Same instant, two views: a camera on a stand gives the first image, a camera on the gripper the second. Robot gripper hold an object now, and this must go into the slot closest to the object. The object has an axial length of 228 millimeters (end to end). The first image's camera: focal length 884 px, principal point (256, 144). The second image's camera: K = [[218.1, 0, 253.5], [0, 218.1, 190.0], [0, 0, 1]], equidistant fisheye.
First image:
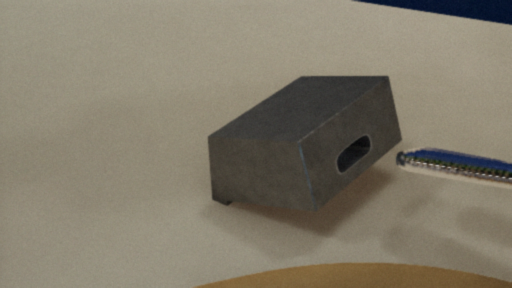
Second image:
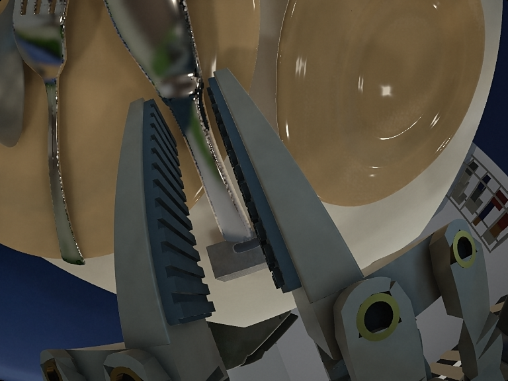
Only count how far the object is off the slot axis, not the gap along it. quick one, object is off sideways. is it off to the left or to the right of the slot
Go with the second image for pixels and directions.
to the left
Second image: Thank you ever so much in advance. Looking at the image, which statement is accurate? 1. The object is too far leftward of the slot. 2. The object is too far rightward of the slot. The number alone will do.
1
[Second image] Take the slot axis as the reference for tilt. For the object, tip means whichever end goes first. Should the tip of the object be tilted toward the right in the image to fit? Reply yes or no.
no
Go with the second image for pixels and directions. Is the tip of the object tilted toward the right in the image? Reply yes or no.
yes
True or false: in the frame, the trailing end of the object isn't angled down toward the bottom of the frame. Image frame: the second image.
True
